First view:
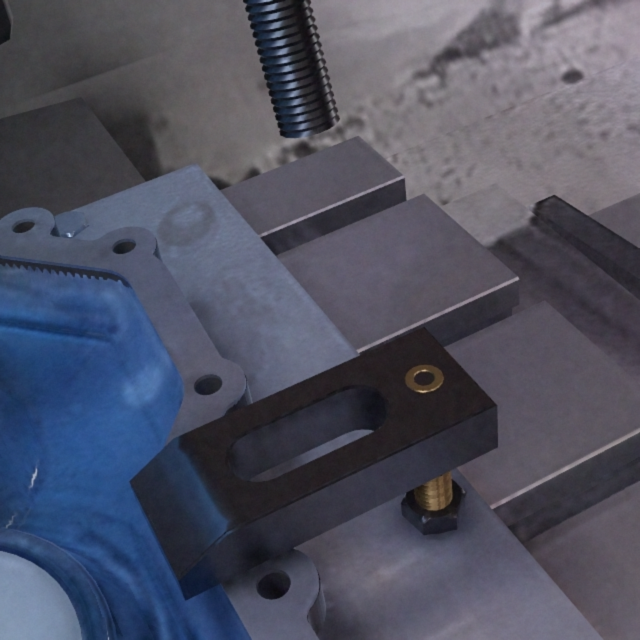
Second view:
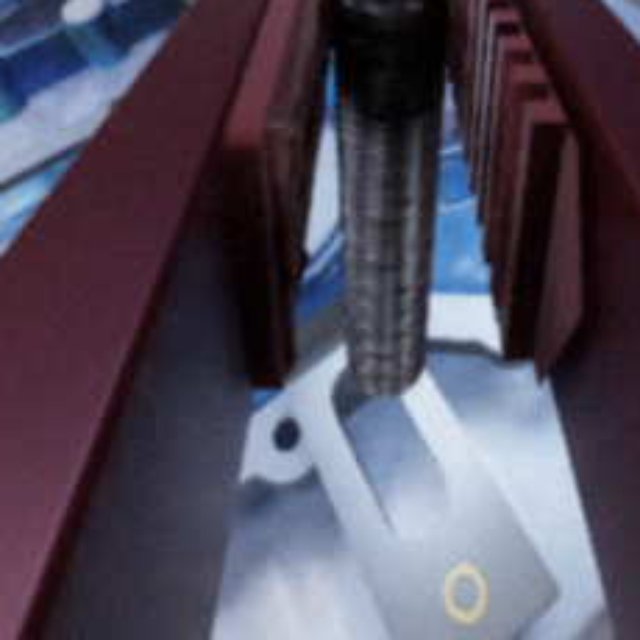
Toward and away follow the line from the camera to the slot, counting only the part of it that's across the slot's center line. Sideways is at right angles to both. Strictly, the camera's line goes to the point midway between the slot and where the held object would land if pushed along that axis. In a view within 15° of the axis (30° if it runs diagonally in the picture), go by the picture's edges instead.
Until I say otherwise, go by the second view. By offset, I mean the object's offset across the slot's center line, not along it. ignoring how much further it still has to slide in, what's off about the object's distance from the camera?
it's too close

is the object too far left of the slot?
no

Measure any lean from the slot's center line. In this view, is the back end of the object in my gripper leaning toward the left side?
No

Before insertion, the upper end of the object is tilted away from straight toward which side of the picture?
Right

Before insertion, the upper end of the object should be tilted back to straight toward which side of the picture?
Left
